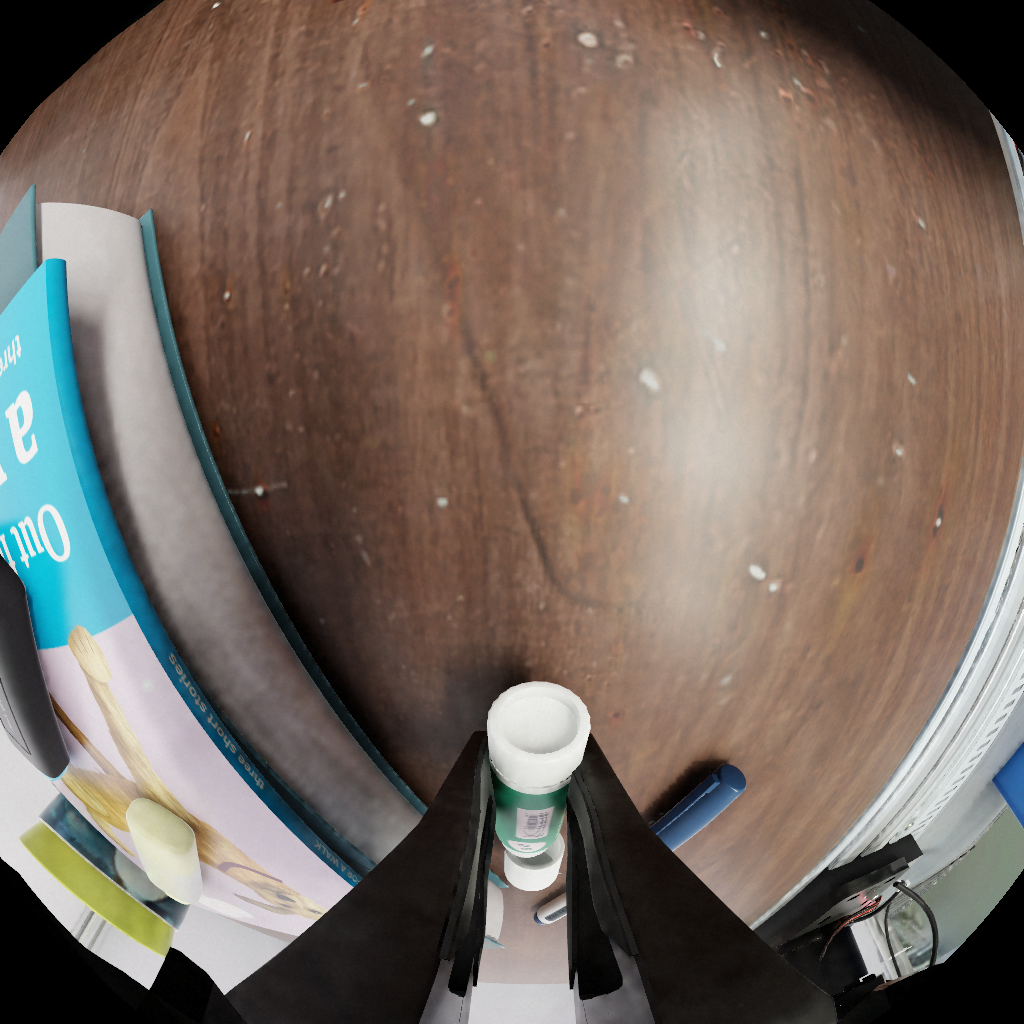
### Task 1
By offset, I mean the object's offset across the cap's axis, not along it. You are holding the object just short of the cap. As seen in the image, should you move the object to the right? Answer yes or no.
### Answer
Yes
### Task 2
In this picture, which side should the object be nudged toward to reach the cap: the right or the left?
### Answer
It should be nudged toward the right.
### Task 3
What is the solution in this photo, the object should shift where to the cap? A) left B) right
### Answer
B
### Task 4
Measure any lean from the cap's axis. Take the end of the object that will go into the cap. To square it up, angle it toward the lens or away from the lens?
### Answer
Toward the lens
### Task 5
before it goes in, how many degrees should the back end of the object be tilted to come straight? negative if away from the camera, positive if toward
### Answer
-12°
